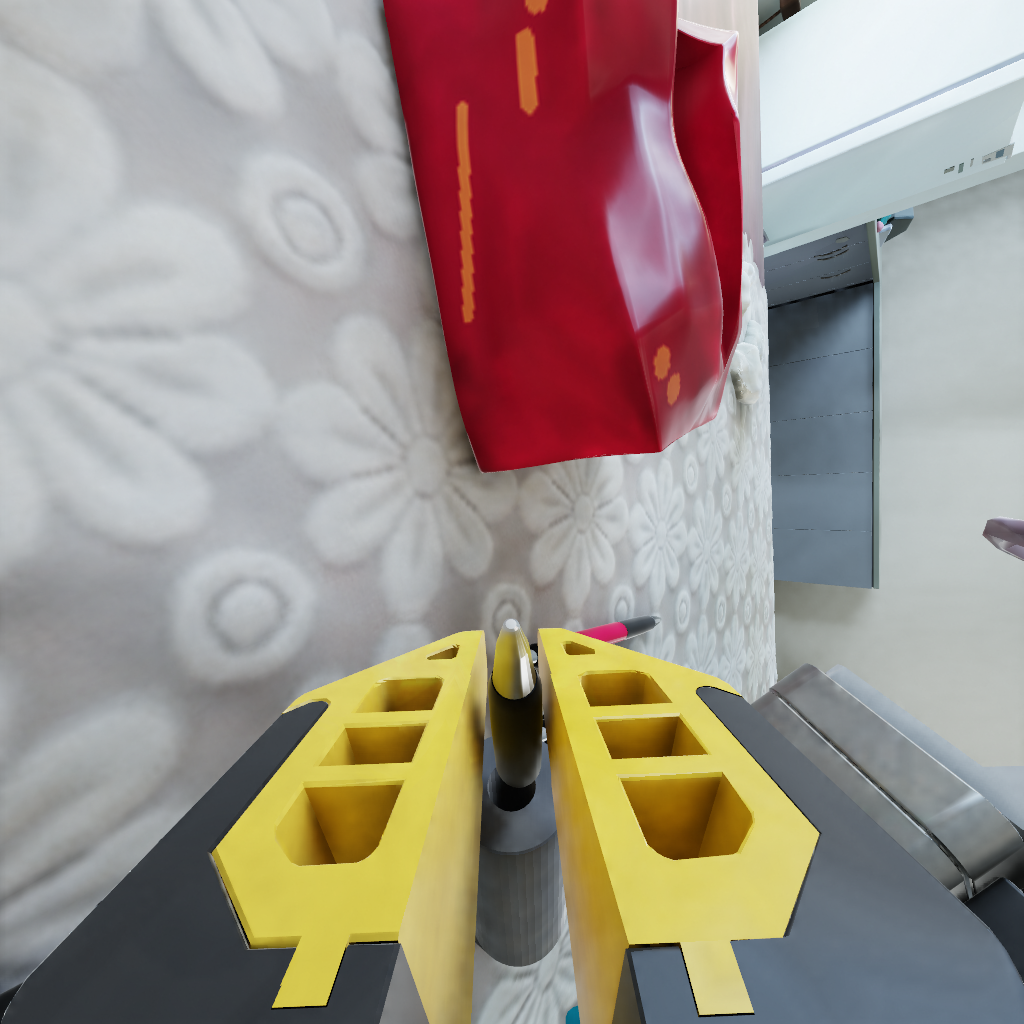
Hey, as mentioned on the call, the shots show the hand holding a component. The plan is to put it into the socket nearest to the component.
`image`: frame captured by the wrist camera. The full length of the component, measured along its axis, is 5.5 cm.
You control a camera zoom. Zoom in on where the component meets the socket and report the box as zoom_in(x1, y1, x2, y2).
zoom_in(410, 580, 680, 850)
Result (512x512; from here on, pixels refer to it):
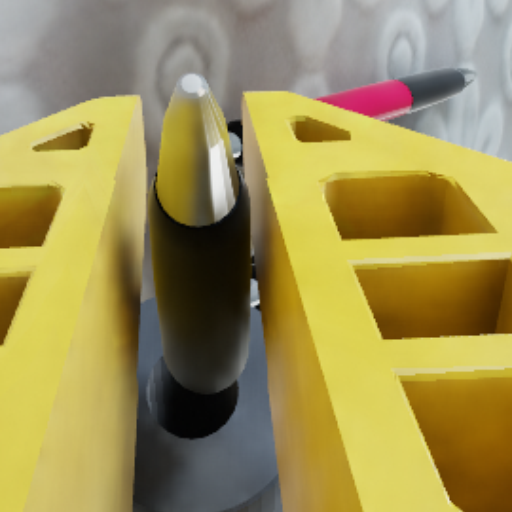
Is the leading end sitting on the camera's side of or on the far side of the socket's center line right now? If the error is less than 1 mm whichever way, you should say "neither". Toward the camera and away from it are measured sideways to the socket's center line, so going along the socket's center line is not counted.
neither
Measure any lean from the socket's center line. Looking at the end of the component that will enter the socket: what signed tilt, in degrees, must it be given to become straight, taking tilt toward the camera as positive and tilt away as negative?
16°
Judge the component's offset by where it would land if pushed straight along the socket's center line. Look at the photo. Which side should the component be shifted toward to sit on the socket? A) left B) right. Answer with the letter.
A
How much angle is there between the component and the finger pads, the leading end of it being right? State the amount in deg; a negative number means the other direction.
0
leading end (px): (204, 343)
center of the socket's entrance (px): (191, 389)
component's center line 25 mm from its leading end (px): (200, 255)
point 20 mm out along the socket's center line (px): (184, 282)
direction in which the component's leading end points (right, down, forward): [0.03, 0.73, 0.68]
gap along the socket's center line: 9 mm
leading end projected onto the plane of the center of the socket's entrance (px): (206, 390)
